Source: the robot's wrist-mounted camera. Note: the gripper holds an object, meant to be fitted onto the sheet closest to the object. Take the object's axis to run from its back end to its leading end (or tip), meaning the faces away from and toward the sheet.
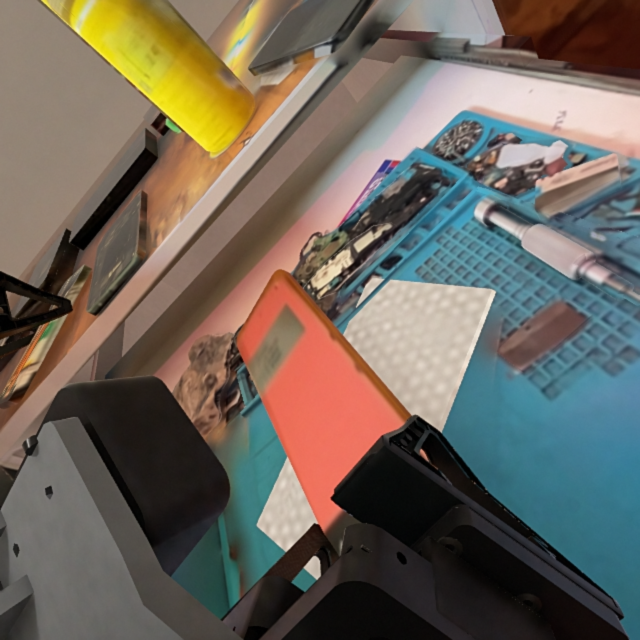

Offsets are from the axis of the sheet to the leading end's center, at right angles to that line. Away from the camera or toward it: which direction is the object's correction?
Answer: Toward the camera.

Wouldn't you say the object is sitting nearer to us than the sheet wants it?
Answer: No

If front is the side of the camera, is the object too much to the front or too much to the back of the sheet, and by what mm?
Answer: Too much to the back, 3.6 mm.

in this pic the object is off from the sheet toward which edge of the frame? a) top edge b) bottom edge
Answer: b

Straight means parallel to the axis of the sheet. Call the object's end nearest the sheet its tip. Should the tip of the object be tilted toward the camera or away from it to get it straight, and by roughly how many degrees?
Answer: Toward the camera, 5°

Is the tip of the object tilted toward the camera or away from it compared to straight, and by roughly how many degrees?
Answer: Away from the camera, 5°

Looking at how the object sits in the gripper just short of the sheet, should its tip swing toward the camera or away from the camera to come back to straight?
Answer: Its tip should swing 5° toward the camera.

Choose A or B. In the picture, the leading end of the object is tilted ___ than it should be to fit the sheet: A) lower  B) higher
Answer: B
